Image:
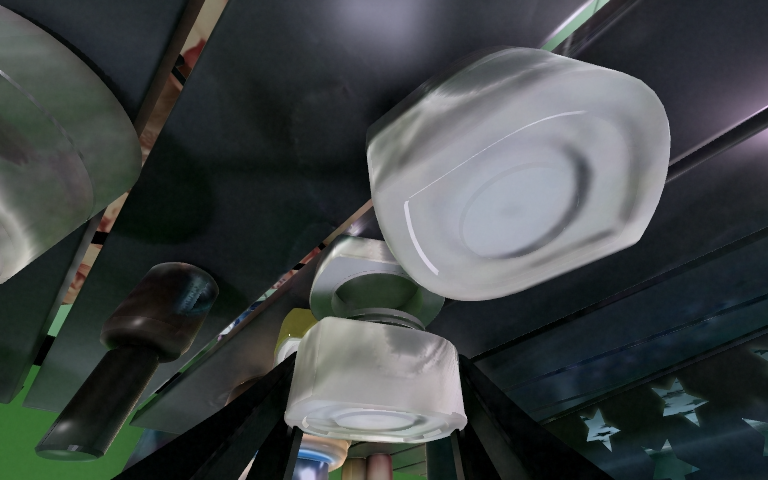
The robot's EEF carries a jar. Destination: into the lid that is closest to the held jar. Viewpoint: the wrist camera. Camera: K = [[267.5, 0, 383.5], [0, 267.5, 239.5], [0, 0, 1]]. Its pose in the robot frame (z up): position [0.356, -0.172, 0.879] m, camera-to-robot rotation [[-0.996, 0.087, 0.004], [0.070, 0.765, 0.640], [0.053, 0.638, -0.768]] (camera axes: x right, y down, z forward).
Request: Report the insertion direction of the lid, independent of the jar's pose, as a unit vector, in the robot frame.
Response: [0.00, 0.00, -1.00]
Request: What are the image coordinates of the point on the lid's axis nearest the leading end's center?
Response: [378, 332]
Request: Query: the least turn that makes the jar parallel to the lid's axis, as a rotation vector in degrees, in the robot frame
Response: [4, -4, 0]
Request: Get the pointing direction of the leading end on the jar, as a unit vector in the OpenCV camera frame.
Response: [0.02, -0.70, 0.71]
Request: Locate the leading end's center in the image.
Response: [377, 332]
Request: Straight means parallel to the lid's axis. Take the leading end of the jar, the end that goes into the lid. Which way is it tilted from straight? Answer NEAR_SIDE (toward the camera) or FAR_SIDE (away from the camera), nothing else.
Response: NEAR_SIDE
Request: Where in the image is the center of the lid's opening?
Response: [377, 305]
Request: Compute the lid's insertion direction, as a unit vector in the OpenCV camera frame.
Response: [-0.05, -0.64, 0.77]
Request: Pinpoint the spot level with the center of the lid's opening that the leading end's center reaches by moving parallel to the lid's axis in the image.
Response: [376, 305]
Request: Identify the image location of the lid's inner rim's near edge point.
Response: [376, 273]
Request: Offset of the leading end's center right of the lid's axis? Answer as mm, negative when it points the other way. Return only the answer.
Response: -0.4
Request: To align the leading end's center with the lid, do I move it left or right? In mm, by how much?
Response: 0.4 mm right
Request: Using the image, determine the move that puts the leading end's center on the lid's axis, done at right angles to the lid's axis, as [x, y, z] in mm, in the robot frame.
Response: [-0.4, 0.0, 0.0]
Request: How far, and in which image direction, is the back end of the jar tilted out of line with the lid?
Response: 4° to the left
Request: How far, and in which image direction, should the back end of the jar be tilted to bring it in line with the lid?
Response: 4° to the right
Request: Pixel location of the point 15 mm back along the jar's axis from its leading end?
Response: [376, 374]
